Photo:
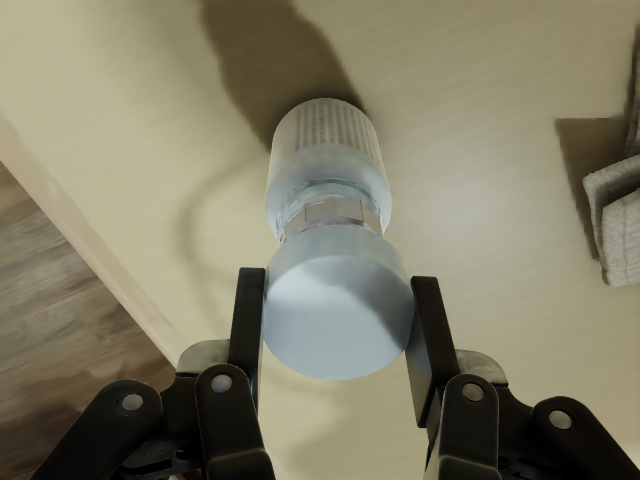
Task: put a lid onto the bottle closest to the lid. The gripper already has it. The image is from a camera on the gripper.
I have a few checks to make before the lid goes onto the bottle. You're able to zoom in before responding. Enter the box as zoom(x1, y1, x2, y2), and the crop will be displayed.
zoom(230, 110, 510, 390)
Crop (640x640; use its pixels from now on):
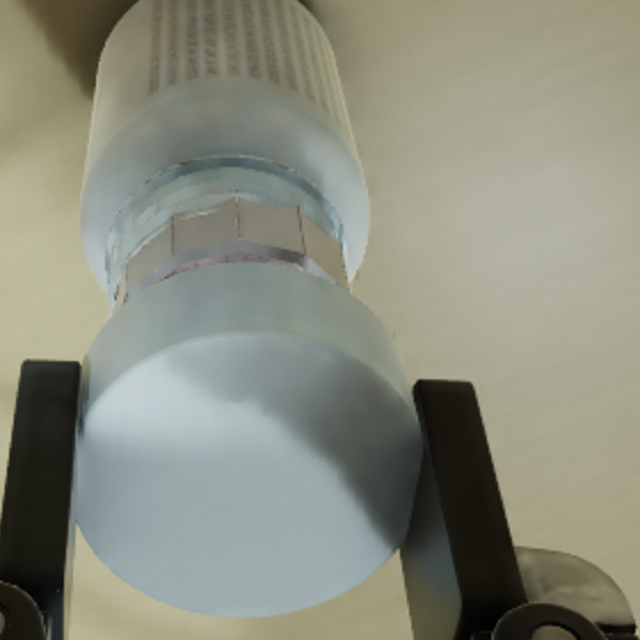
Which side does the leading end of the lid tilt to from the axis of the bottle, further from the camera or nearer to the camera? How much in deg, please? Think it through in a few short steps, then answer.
If it were straight, the lid would be seen about 38° from end-on
It's seen about 35° from end-on
Its rear end leans 38 - 35 = 3° nearer to the camera, so its leading end points further from the camera
=> further, 3 deg
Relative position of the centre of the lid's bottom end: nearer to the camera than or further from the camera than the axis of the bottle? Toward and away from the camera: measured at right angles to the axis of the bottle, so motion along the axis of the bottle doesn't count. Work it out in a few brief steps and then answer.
Leading end at (242, 407), bottle at (236, 347)
Gap along the axis ≈ 26.0 mm
Pushed straight on, it lands at (234, 299)
Its miss has a component of 48.5 px nearer to the camera
Scale that way ≈ 5.47 px/mm
Offset = 48.5 / 5.47 = 8.9 mm
=> nearer
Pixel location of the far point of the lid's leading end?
(250, 536)
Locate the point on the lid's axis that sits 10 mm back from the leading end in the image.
(245, 453)
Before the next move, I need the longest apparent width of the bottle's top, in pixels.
252 px
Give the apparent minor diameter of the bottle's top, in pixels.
202 px
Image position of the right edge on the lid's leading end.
(409, 396)
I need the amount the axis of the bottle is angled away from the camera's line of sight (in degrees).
36 deg
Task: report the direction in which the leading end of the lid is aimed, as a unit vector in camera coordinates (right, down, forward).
[-0.02, -0.50, 0.86]
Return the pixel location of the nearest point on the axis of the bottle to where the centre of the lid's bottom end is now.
(244, 458)
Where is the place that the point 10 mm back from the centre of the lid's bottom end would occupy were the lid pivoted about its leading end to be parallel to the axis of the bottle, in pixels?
(245, 456)
